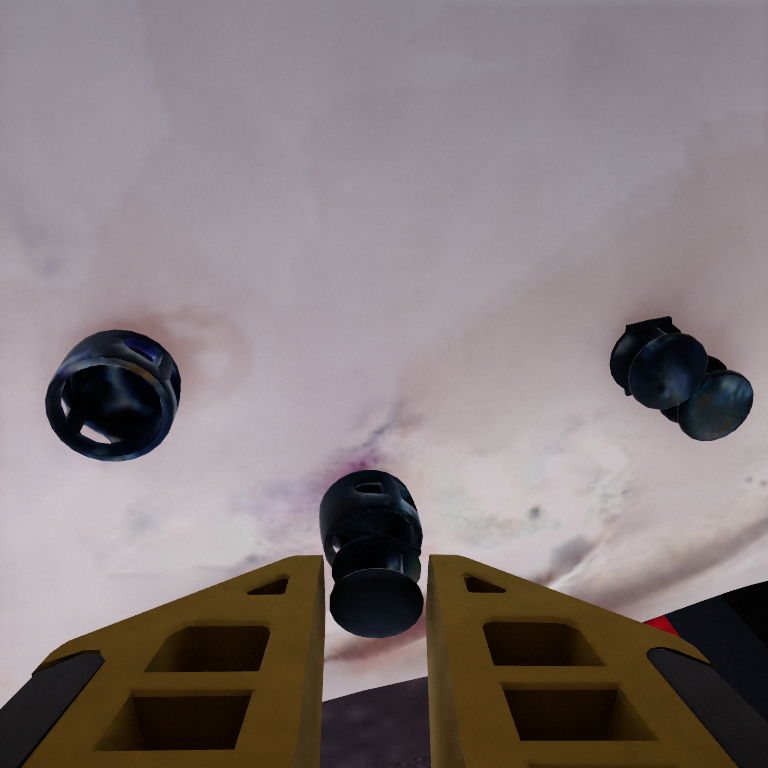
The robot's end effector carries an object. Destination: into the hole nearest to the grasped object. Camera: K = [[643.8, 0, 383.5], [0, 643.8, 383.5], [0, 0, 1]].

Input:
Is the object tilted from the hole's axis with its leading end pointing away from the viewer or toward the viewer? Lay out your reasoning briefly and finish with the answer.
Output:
If it were straight, the object would be seen about 43° from end-on
It's seen about 47° from end-on
Its tail end leans 47 - 43 = 4° away from the viewer, so its leading end points toward the viewer
Answer: Toward
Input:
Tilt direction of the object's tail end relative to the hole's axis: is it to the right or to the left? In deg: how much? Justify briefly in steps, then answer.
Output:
Leading end at [376, 566]
10 mm back along its center line: [376, 623]
If it were straight, that would be at [388, 617]
The difference has a component of 12.7 px to the left
At about 7.48 px/mm, that's 12.7 / 7.48 = 1.7 mm
Its tail end leans asin(1.7 / 10) = 10° that way, so its leading end points to the right
Answer: 10° left
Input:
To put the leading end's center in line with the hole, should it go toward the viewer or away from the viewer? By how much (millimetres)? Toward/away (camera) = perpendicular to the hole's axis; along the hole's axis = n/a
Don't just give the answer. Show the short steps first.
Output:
Leading end at [376, 566], hole at [374, 545]
Gap along the axis ≈ 7.7 mm
Pushed straight in, it lands at [368, 533]
Its miss has a component of 13.2 px toward the viewer
Scale that way ≈ 4.92 px/mm
Offset = 13.2 / 4.92 = 2.7 mm
Answer: 2.7 mm away
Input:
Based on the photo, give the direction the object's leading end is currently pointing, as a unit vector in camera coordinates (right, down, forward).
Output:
[-0.01, -0.52, 0.85]
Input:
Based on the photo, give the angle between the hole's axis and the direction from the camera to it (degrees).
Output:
41
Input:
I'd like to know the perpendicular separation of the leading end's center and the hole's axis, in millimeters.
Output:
2.7
